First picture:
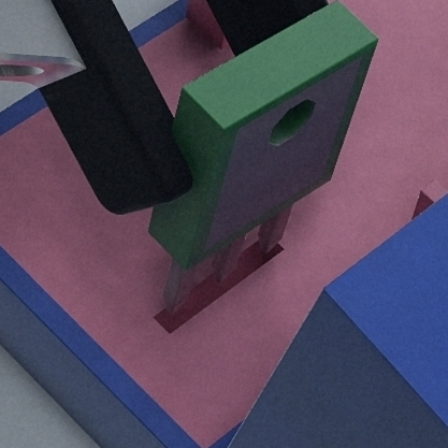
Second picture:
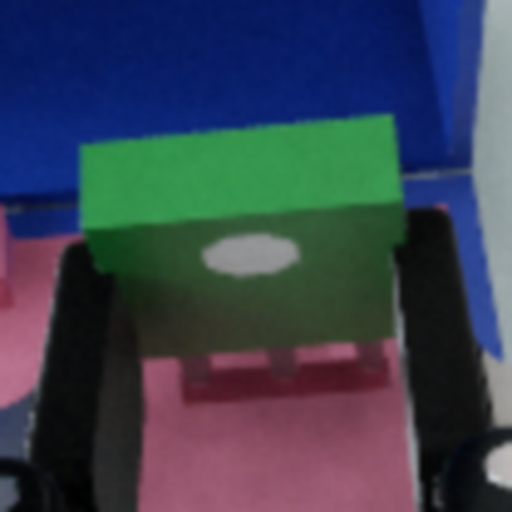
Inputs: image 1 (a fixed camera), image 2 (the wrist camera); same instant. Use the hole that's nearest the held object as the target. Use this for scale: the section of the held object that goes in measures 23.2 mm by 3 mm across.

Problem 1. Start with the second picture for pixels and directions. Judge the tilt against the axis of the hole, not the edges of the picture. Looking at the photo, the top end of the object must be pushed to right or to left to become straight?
right
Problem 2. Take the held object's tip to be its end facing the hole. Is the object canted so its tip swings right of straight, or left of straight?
Right
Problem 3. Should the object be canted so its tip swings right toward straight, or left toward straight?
Left
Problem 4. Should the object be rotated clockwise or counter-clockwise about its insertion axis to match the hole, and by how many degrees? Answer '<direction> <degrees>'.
counter-clockwise 2
